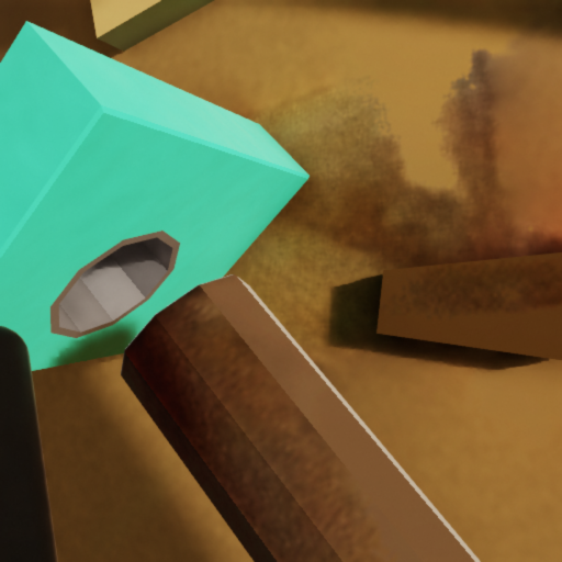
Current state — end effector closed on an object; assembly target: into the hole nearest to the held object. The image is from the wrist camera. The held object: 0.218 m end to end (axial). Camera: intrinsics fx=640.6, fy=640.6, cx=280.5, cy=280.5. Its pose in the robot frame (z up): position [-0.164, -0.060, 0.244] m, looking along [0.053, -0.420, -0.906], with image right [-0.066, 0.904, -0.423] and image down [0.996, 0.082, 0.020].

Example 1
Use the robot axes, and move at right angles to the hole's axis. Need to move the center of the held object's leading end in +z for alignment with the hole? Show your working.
Move right ≈ -6.7 mm, along [-0.66, 0.57, -0.50]
Move away from the camera ≈ 20.8 mm, along [0.38, -0.33, -0.87]
z: -6.7 × -0.5 + 20.8 × -0.87 = -14.7 mm
Answer: No

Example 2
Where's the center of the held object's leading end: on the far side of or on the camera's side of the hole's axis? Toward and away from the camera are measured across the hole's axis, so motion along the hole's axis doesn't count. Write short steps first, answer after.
Leading end at [184, 326], hole at [117, 286]
Gap along the axis ≈ 28.2 mm
Pushed straight in, it lands at [115, 241]
Its miss has a component of 36.7 px towards the camera
Scale that way ≈ 1.77 px/mm
Offset = 36.7 / 1.77 = 20.7 mm
Answer: Camera's side

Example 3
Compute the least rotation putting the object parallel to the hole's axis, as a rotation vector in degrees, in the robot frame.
[-1, 1, 1]

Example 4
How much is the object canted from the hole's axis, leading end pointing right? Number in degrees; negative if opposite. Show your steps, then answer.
Leading end at [184, 326]
50 mm back along its center line: [323, 504]
If it were straight, that would be at [327, 500]
The difference has a component of 5.5 px left
At about 4.85 px/mm, that's 5.5 / 4.85 = 1.1 mm
Its rear end leans asin(1.1 / 50) = 1° that way, so its leading end points right
Answer: 1
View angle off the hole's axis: 65°
